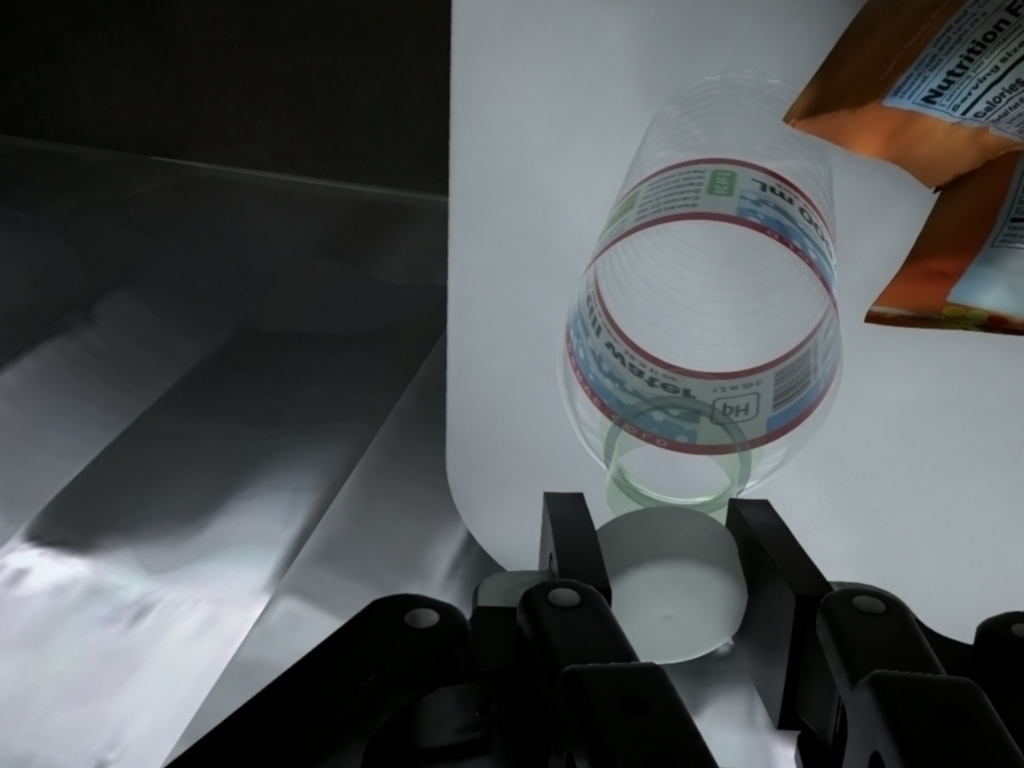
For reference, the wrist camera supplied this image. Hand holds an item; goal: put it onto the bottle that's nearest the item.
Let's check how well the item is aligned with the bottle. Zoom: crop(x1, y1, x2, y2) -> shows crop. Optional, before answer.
crop(460, 338, 890, 768)
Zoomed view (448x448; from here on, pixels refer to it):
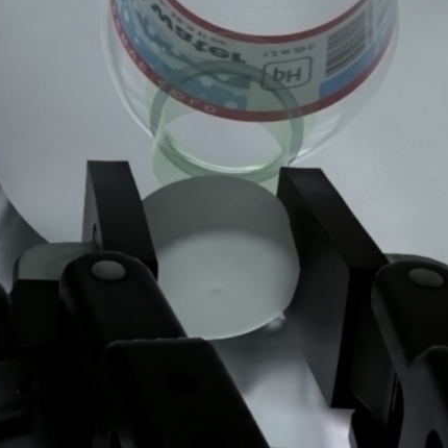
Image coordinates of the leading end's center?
(205, 235)
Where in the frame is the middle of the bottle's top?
(224, 128)
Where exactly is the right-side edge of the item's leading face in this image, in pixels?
(287, 236)
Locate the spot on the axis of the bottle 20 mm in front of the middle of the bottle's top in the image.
(210, 198)
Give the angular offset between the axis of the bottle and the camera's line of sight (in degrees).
37
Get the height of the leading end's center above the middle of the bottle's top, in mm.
27
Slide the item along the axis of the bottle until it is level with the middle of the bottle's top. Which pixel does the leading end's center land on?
(224, 137)
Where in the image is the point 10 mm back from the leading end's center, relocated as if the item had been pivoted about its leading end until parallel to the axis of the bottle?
(196, 279)
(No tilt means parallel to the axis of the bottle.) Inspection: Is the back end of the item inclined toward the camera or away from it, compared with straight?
The back end is inclined 3° away from the camera.
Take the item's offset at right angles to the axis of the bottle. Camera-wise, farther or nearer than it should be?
Farther
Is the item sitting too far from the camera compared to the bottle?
Yes
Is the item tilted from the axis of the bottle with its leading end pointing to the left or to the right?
left
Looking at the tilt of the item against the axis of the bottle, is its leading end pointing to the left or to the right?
left
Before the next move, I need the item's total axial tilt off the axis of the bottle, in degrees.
16
